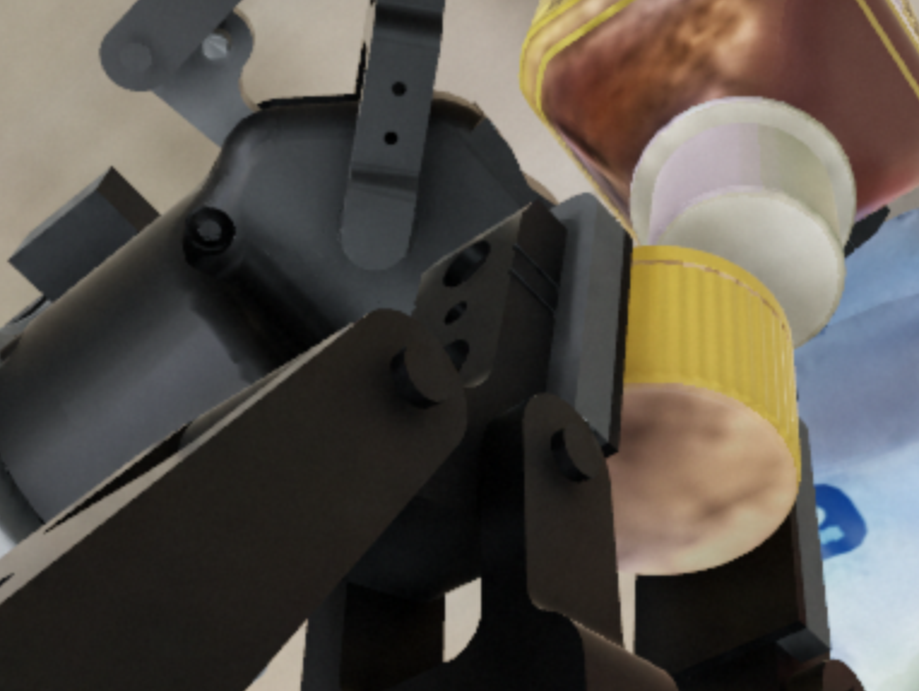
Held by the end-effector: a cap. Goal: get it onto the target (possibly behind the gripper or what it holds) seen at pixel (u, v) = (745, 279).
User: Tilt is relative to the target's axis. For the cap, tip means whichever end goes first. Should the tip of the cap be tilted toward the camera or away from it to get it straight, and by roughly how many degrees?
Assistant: Away from the camera, 9°
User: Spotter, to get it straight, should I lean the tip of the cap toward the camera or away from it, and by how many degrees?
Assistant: Away from the camera, 9°
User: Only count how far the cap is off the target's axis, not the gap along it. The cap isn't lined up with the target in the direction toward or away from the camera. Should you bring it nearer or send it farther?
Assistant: Nearer
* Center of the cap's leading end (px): (659,349)
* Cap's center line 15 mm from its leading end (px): (656,438)
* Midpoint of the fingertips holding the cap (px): (635,378)
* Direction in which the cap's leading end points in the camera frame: [0.00, -0.62, 0.78]
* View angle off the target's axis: 29°
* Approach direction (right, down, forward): [0.02, -0.49, 0.87]
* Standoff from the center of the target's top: 10.9 mm
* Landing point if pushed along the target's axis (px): (662,304)
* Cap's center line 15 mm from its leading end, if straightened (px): (653,421)
